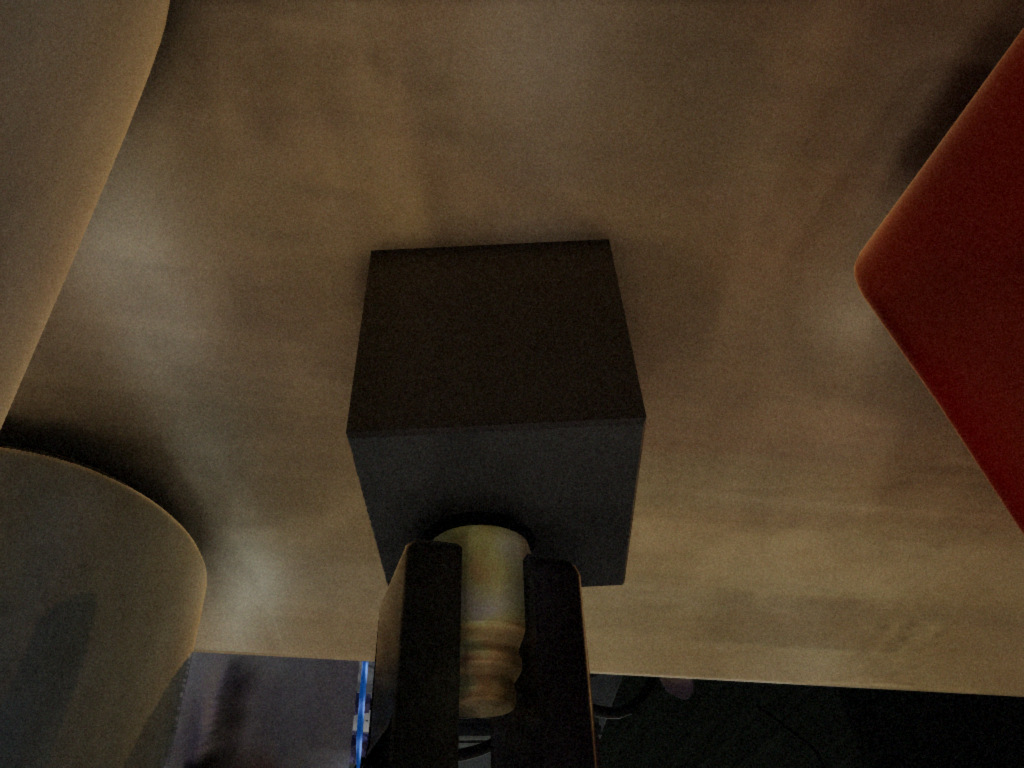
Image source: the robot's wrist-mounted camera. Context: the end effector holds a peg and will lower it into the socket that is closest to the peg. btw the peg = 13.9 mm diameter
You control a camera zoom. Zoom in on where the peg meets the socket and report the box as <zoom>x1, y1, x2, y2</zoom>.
<zoom>270, 390, 640, 760</zoom>
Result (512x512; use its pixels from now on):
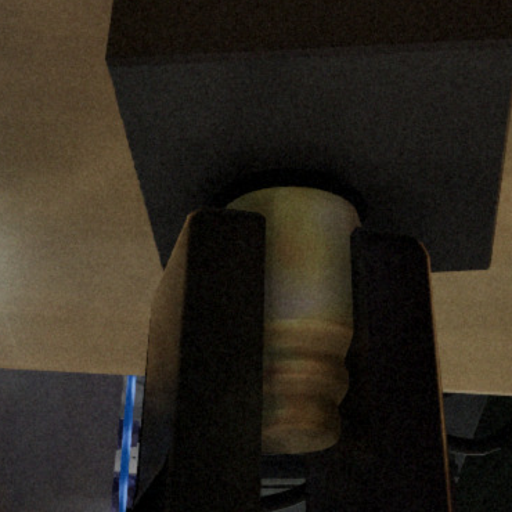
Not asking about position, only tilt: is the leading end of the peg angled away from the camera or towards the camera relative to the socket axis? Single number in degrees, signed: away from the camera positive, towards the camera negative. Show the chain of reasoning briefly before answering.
Leading end at (289, 215)
20 mm back along its center line: (289, 432)
If it were straight, that would be at (292, 421)
The difference has a component of 13.8 px away from the camera
At about 5.01 px/mm, that's 13.8 / 5.01 = 2.8 mm
Its rear end leans asin(2.8 / 20) = 8° that way, so its leading end points towards the camera
Answer: -8
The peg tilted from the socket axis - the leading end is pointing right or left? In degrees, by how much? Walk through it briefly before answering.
Leading end at (289, 215)
20 mm back along its center line: (289, 432)
If it were straight, that would be at (292, 421)
The difference has a component of 3.1 px left
At about 11.91 px/mm, that's 3.1 / 11.91 = 0.3 mm
Its rear end leans asin(0.3 / 20) = 1° that way, so its leading end points right
Answer: 1° right
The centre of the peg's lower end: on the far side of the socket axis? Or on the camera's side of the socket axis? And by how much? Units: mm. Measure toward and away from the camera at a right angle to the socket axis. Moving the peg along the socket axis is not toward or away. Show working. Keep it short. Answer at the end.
Leading end at (289, 215), socket at (287, 214)
Gap along the axis ≈ 3.1 mm
Pushed straight in, it lands at (289, 188)
Its miss has a component of 26.4 px towards the camera
Scale that way ≈ 5.71 px/mm
Offset = 26.4 / 5.71 = 4.6 mm
Answer: 4.6 mm to the camera's side
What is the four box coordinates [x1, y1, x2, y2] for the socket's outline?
[207, 167, 366, 257]
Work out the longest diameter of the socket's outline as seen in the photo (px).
160
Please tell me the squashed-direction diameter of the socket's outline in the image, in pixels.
89
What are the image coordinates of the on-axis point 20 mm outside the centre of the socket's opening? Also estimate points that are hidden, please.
(289, 408)
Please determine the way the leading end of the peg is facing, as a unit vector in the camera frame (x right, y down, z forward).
[-0.02, -0.80, 0.60]
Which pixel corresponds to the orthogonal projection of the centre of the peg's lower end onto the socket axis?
(287, 241)
